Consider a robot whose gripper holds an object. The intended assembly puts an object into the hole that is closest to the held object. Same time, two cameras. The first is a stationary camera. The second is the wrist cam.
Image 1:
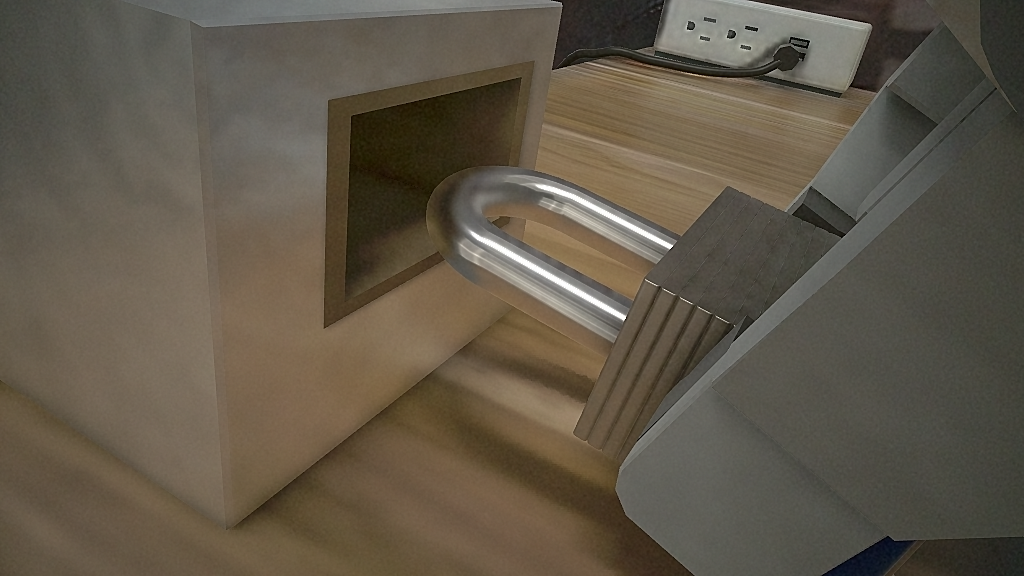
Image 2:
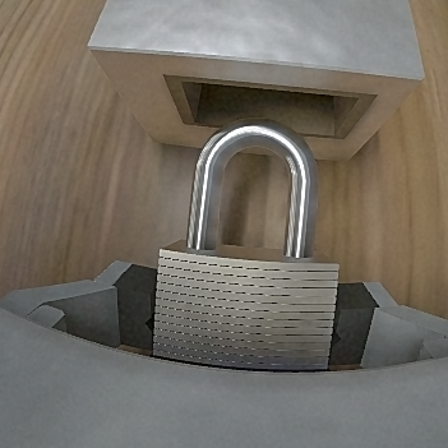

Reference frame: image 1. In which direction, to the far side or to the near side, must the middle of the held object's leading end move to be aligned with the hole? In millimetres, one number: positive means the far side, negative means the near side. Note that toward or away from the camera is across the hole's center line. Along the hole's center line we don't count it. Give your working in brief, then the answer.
Image 1: leading end at (446, 185), hole at (442, 177)
Image 2: leading end at (260, 118), hole at (267, 112)
Let g be the gap along the axis, d the offset away from image 1's camera, and s the offset downward in image 1
s ≈ 0.9 mm
In image 1 it looks 0.9 mm out along the axis: 0.87 g + 0.5 d = 0.9
In image 2 it looks -1.6 mm across the axis (right is positive): 0.91 d - 0.42 s = -1.6
Solving: g = 1.8 mm, d = -1.3 mm
Answer: +1.3
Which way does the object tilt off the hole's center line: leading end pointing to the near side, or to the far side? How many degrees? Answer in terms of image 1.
4 degrees to the near side
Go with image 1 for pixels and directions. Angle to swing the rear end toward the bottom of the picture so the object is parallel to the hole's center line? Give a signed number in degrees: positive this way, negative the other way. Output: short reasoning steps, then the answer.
Leading end at (446, 185)
30 mm back along its center line: (617, 275)
If it were straight, that would be at (626, 248)
The difference has a component of 28.8 px toward the bottom of the picture
At about 7.18 px/mm, that's 28.8 / 7.18 = 4.0 mm
Its rear end leans asin(4.0 / 30) = 8° that way, so its leading end points toward the top of the picture
Answer: -8
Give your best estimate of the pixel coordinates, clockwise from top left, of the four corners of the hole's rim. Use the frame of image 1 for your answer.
(351, 115), (521, 76), (500, 217), (344, 302)
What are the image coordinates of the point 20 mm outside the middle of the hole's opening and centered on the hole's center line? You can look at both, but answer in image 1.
(556, 216)
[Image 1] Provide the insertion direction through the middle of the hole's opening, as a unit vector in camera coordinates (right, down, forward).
[-0.86, -0.34, 0.37]
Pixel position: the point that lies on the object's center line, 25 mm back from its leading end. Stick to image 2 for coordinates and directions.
(253, 210)
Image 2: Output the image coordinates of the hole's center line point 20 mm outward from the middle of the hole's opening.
(260, 183)
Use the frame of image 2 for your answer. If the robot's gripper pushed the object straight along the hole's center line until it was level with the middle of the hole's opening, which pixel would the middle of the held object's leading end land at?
(261, 112)
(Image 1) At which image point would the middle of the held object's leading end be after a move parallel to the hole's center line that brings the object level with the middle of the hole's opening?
(436, 182)
